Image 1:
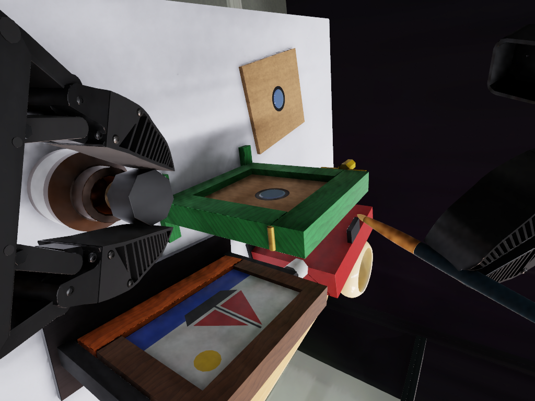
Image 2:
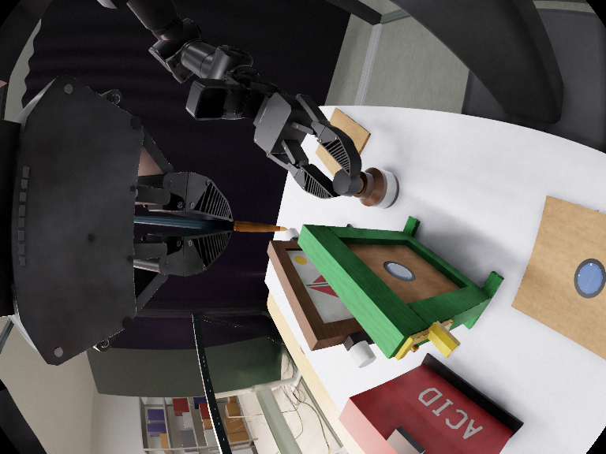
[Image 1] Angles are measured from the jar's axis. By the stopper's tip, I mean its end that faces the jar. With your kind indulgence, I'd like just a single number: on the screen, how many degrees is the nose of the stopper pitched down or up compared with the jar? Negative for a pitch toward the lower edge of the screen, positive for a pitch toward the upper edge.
-6°
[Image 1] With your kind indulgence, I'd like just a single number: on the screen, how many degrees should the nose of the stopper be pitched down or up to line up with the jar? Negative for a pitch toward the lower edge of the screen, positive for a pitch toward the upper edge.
+6°
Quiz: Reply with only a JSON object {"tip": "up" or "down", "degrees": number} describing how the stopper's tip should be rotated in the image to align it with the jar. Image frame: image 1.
{"tip": "up", "degrees": 6}
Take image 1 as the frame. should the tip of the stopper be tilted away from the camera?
yes
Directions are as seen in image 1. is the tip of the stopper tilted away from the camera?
no
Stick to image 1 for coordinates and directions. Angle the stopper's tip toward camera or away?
away
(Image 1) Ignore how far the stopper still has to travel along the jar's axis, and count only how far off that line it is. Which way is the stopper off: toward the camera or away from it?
Away from the camera, 3.1 mm.
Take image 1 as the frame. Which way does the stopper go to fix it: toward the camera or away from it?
Toward the camera, 3.1 mm.
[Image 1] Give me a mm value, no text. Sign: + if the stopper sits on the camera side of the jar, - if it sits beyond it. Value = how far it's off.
-3.1
